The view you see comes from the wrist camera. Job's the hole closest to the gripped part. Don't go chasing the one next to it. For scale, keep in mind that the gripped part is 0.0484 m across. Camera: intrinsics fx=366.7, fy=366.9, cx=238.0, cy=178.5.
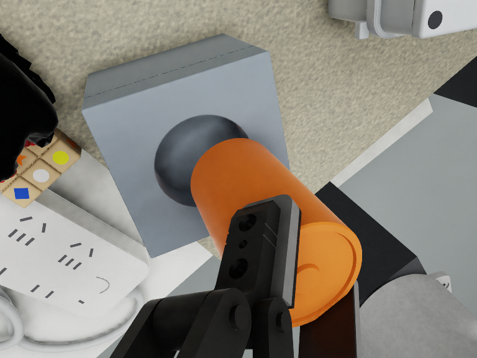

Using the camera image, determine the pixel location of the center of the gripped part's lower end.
[234, 179]

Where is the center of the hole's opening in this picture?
[205, 163]

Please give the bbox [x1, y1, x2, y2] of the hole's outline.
[154, 115, 252, 207]

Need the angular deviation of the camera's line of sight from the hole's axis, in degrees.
28

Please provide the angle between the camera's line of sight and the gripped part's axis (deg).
33

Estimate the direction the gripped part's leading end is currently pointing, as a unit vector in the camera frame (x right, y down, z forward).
[-0.33, -0.45, 0.83]

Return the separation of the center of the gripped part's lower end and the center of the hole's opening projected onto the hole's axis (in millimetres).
2.5

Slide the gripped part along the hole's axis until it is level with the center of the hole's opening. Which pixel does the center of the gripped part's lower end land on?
[232, 177]

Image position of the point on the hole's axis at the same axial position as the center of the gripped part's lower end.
[206, 165]

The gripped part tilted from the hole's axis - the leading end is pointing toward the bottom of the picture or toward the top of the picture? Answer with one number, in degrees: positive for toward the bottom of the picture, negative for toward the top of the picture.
0

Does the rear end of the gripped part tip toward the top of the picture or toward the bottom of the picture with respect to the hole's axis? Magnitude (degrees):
0°

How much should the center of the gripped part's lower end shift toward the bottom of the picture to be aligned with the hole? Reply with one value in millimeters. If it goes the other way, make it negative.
-10.6

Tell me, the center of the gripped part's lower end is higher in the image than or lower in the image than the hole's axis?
Lower
